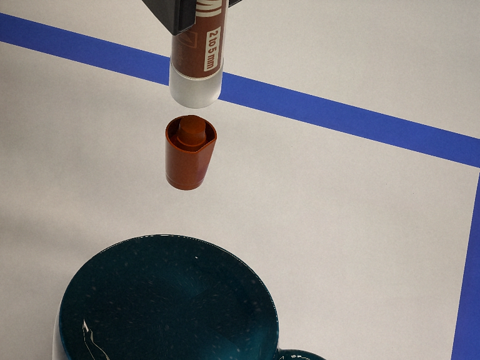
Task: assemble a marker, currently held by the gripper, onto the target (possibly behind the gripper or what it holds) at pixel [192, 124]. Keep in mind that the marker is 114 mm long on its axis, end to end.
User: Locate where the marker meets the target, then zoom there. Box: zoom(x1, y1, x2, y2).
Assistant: zoom(120, 10, 280, 170)
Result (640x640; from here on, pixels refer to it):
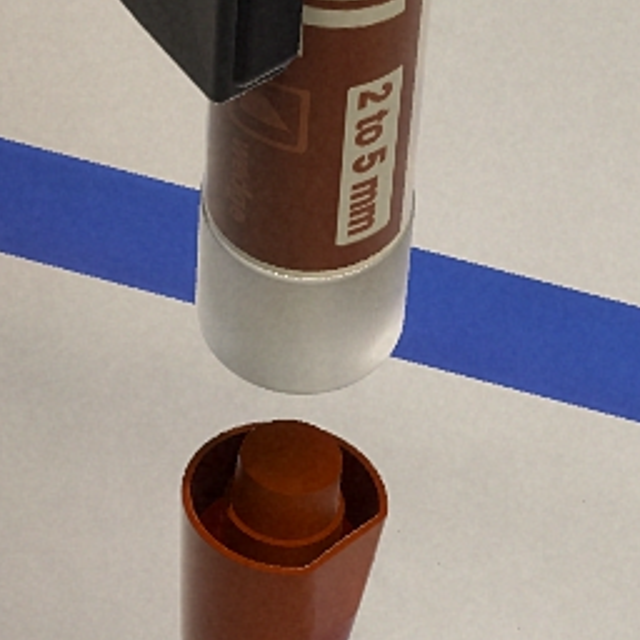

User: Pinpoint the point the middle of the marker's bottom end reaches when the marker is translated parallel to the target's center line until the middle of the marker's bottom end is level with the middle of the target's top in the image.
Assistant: (274, 472)

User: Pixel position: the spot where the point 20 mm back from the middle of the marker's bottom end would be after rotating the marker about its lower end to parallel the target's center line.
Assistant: (326, 140)

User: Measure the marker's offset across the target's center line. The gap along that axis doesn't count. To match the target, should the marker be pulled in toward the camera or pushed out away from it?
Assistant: Pushed out

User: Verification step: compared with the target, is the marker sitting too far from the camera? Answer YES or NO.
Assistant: NO

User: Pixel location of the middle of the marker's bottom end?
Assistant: (299, 311)

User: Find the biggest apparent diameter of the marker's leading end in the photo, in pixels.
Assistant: 209 px

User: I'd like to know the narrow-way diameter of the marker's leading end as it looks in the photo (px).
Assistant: 168 px

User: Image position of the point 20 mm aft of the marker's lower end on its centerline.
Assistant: (309, 168)

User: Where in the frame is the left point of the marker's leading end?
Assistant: (196, 298)

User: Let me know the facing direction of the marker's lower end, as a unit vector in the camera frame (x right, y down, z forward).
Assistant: [-0.07, 0.53, 0.84]

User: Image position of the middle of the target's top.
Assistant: (291, 456)

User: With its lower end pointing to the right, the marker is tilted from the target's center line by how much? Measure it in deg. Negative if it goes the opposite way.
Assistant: 3

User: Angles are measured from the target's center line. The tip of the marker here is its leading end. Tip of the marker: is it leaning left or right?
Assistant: Right.

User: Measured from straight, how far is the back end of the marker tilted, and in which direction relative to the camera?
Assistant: 9°, toward the camera

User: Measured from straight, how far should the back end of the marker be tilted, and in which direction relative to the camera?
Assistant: 9°, away from the camera
